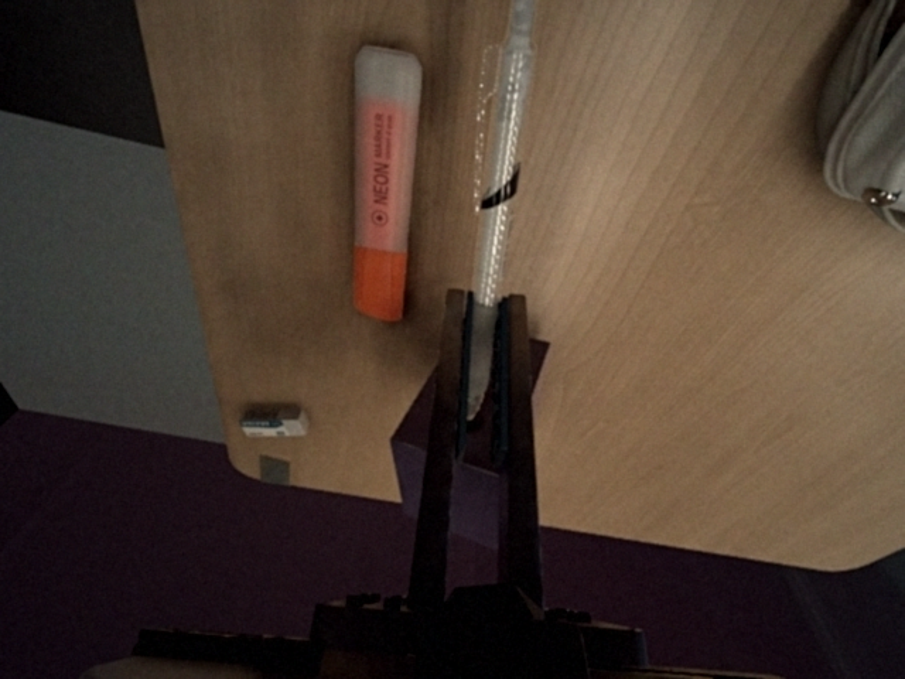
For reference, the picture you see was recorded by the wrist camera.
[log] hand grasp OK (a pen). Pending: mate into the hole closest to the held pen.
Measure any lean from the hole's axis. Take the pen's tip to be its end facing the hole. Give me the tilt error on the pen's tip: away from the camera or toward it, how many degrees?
Toward the camera, 4°
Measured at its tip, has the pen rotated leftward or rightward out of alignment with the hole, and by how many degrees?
Leftward, 5°
